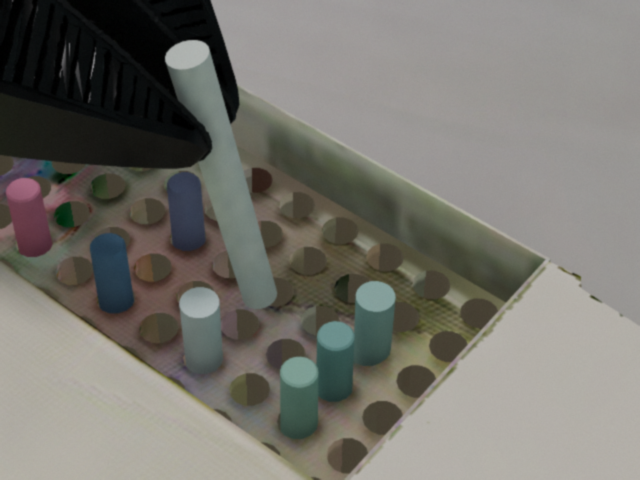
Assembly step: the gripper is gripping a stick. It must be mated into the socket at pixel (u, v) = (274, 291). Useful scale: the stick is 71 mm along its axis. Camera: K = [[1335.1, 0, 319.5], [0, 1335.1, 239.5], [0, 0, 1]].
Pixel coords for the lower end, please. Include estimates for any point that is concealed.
(260, 297)

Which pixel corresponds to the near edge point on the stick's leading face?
(260, 310)

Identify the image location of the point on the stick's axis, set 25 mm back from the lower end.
(237, 221)

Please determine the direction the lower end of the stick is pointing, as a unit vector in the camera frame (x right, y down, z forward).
[0.16, 0.68, 0.72]

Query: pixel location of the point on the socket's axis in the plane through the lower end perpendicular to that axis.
(274, 272)

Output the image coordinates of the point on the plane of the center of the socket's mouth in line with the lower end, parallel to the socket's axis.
(261, 316)

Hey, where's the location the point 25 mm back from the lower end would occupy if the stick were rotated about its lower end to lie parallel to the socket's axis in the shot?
(257, 221)

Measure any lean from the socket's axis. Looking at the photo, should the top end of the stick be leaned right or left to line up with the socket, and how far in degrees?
Right, 10°

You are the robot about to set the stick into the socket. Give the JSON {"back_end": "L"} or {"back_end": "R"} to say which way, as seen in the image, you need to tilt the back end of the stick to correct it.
{"back_end": "R"}

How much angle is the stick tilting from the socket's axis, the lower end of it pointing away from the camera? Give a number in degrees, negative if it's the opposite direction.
-2

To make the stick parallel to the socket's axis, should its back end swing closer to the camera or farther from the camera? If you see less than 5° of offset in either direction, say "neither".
neither

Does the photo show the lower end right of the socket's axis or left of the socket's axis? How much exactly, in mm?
3 mm left

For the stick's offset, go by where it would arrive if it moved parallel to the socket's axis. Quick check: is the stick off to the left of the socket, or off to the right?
It's off to the left.

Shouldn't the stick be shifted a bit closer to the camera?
No

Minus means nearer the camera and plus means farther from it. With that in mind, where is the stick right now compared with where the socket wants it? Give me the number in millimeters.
-7 mm
